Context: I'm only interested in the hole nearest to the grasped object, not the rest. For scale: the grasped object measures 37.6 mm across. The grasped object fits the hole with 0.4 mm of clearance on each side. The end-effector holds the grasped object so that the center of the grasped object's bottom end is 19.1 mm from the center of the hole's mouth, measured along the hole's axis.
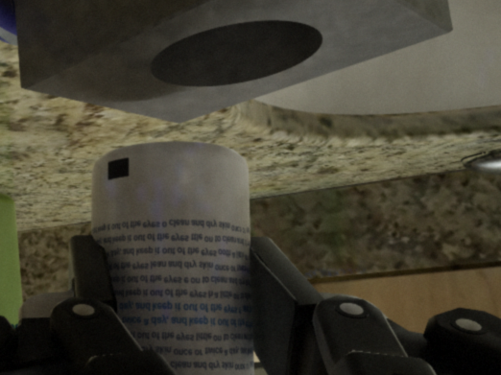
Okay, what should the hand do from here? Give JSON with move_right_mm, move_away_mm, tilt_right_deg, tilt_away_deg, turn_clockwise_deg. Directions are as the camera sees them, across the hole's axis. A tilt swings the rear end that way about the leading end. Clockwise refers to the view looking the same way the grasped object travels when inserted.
{"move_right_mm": 17.7, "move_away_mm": -10.2, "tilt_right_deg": 5, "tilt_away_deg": 1, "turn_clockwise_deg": 0}
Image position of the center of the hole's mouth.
(233, 57)
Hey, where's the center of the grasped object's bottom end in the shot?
(168, 157)
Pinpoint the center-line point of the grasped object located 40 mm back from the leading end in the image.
(169, 321)
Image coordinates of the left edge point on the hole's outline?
(150, 70)
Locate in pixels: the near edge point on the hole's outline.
(234, 23)
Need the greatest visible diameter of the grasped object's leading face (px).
147 px
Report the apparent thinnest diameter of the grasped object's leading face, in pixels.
35 px
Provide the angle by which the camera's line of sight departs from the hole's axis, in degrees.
70°
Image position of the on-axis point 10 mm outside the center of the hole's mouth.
(238, 98)
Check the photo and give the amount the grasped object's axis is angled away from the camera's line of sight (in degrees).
76°
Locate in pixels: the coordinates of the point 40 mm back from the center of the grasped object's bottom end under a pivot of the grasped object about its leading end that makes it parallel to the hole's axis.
(185, 321)
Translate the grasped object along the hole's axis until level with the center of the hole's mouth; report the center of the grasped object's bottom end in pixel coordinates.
(160, 83)
